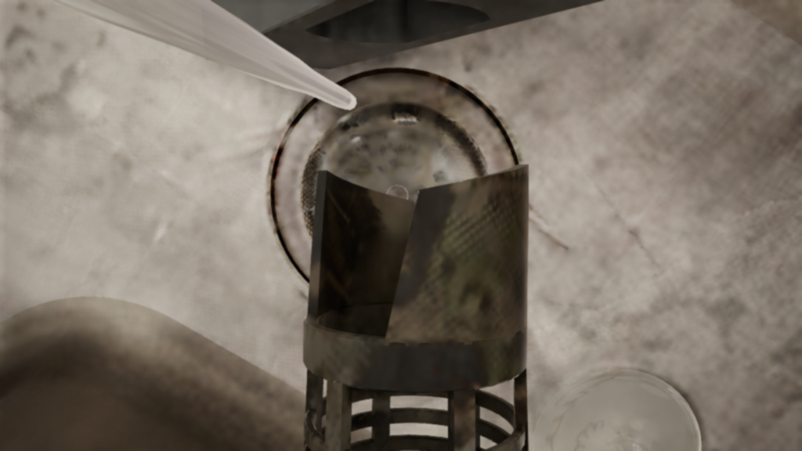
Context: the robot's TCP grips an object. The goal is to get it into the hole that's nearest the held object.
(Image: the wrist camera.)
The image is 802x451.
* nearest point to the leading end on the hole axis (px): (396, 162)

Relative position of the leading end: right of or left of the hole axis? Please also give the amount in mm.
right, 5 mm

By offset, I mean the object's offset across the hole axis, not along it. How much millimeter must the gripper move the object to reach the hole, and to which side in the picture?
5 mm to the left

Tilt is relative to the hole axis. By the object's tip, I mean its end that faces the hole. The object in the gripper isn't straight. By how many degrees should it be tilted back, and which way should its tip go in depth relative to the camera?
9.0°, tip toward the camera

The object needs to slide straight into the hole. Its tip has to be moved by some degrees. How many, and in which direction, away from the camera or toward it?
9.0 degrees, toward the camera.
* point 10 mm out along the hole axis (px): (394, 62)

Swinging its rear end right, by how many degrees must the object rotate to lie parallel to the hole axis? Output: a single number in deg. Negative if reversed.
+1.3

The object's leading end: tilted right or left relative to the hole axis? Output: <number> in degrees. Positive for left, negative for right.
-1.3
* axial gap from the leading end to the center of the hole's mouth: 38 mm
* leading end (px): (416, 167)

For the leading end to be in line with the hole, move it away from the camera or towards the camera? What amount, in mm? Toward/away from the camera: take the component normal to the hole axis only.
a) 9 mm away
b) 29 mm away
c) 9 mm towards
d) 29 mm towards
b

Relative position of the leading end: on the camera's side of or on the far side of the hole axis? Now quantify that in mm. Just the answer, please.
camera's side, 29 mm
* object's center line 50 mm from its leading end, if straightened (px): (418, 365)
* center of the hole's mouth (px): (394, 25)
